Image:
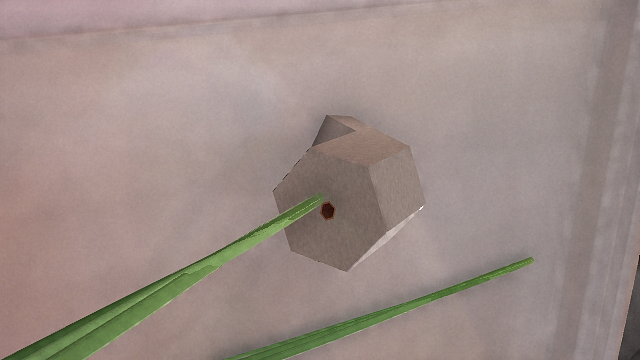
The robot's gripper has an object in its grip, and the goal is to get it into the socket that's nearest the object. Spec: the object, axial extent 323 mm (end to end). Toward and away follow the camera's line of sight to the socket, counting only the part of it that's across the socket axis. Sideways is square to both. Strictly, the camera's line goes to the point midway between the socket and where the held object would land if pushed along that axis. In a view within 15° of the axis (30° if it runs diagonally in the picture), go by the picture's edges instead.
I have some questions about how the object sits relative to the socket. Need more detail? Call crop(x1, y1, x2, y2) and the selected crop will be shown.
crop(260, 150, 360, 250)
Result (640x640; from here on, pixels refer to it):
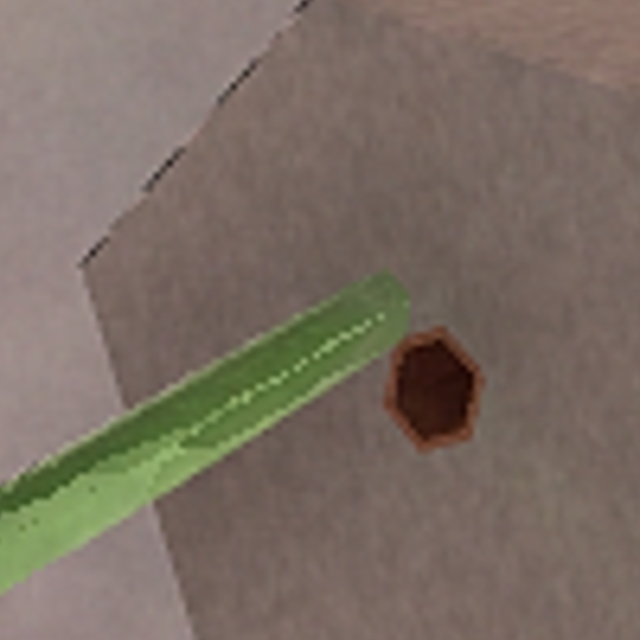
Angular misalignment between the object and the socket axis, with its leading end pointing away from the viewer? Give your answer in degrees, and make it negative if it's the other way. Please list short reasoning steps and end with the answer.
Leading end at [385, 306]
30 mm back along its center line: [125, 455]
If it were straight, that would be at [60, 471]
The difference has a component of 62.3 px toward the viewer
At about 20.52 px/mm, that's 62.3 / 20.52 = 3.0 mm
Its back end leans asin(3.0 / 30) = 6° that way, so its leading end points away from the viewer
Answer: 6
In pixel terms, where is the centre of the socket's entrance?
[433, 390]
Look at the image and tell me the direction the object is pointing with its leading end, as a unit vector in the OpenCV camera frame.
[0.35, -0.18, 0.92]
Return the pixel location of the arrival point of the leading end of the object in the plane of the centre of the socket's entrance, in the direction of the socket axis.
[394, 302]
